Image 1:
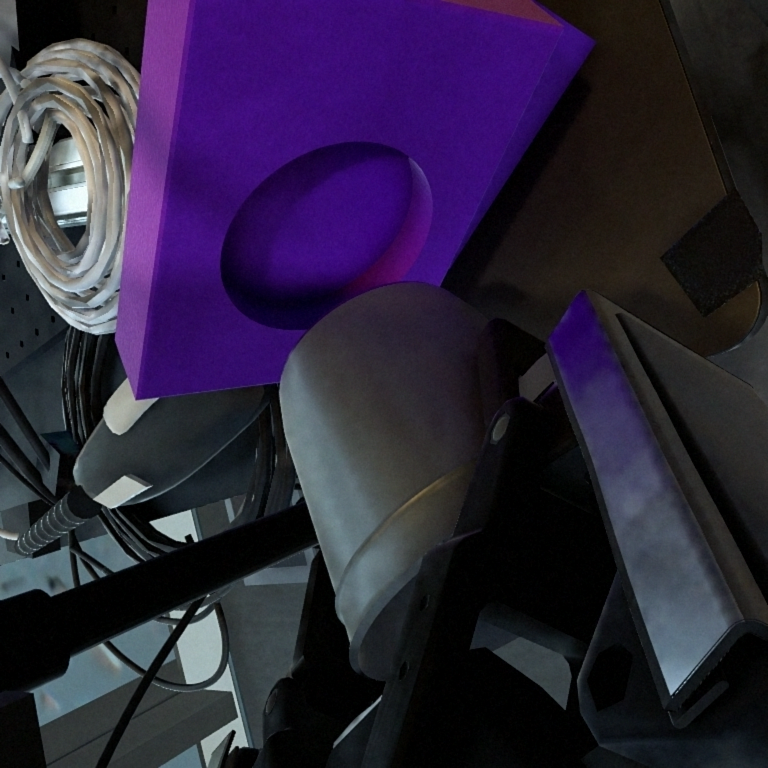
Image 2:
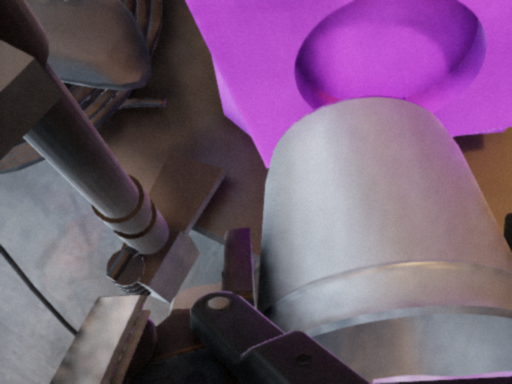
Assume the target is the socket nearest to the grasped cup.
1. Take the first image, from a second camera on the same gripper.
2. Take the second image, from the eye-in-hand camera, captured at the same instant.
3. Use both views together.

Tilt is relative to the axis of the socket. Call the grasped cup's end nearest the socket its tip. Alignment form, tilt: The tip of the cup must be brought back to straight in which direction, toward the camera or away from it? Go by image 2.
The tip must be brought back 2.1° toward the camera.
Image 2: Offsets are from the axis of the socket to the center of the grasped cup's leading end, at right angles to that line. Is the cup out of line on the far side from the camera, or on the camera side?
On the far side from the camera, 3.2 mm.
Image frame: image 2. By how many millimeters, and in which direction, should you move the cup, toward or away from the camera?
3.2 mm toward the camera
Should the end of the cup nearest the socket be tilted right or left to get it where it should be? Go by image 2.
right
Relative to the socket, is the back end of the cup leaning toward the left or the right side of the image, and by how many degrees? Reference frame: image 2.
Toward the right side, 3.4 degrees
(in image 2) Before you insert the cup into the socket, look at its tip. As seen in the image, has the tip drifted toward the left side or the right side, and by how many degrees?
The left side, 3.4 degrees
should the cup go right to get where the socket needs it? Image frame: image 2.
yes
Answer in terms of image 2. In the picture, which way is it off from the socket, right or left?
left
